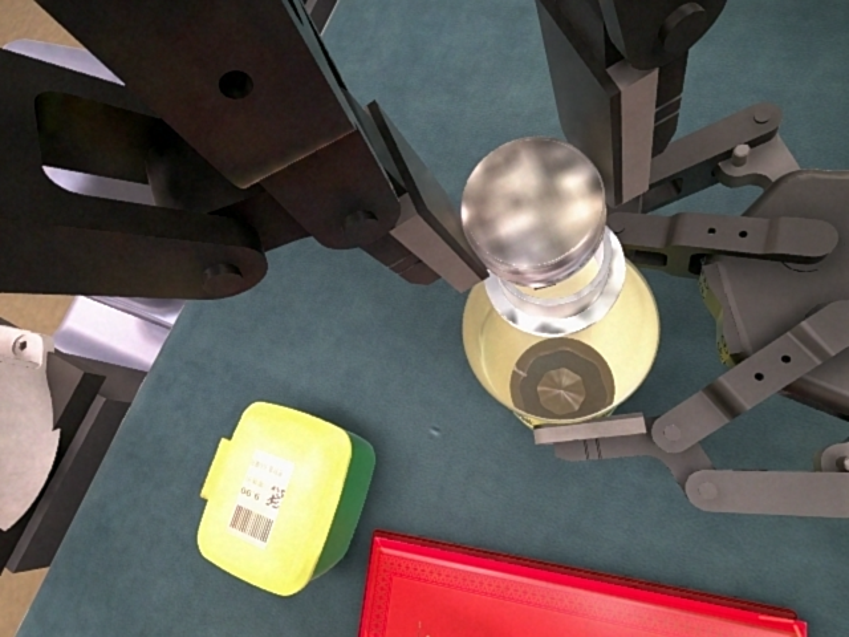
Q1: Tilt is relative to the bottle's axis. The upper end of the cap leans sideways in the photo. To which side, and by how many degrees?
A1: Left, 3°
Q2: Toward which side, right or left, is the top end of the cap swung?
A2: left
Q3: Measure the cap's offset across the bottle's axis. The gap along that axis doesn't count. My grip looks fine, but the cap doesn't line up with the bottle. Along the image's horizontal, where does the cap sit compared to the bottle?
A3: To the left of it.
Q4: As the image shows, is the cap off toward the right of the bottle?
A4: No
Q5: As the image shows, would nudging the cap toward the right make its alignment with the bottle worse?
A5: No
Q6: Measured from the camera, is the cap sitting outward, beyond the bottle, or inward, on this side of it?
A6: Outward
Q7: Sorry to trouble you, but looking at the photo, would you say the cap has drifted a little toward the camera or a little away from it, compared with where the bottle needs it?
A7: away
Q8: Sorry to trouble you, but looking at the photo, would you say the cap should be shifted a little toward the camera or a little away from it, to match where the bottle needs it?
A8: toward
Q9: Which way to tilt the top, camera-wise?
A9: Away from the camera.
